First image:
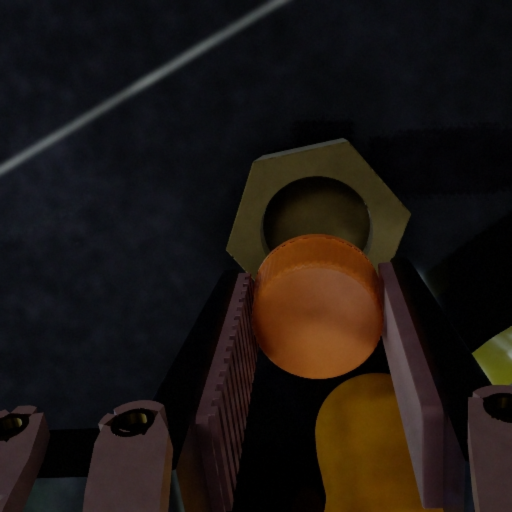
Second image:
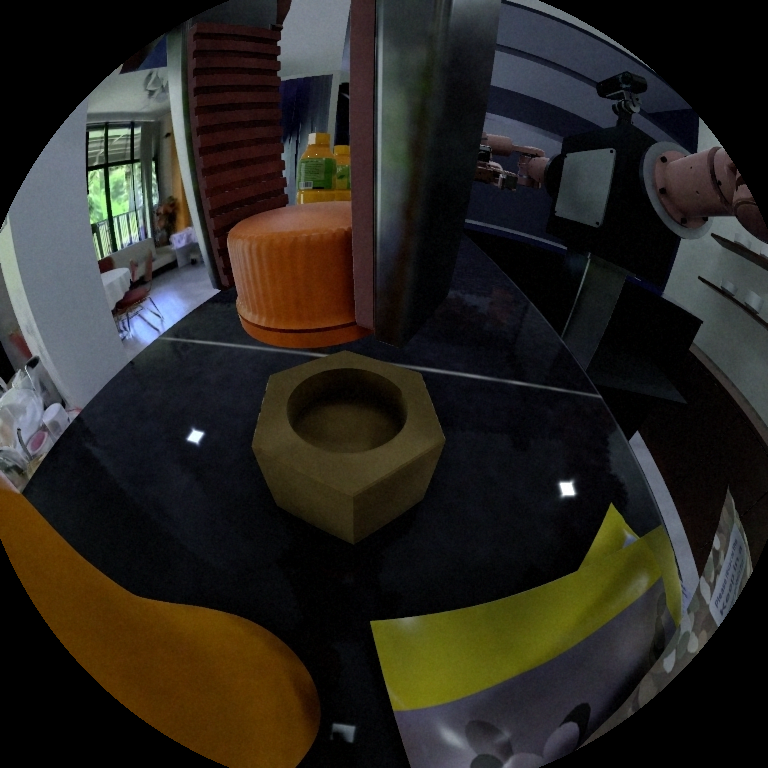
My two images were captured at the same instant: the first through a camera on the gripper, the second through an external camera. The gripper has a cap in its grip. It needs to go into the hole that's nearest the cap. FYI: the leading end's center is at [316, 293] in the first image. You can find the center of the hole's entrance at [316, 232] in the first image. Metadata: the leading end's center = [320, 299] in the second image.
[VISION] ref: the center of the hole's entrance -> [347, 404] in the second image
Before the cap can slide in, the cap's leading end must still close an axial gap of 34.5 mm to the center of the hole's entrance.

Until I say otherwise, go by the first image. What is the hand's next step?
Swing the cap's tail end 6.2° toward the top of the picture, pivoting on its leading end. Move the cap 9 mm toward the top of the picture. Then guide it straight in.
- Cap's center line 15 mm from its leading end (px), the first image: [316, 319]
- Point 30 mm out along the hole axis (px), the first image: [316, 255]
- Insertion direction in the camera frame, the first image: [0.11, -0.24, 0.97]
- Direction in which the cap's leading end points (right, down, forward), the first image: [0.10, -0.34, 0.94]
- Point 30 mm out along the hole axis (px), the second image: [348, 306]
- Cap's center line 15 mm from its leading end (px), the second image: [313, 225]
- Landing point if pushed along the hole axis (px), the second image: [326, 421]
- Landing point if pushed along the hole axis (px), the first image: [316, 260]
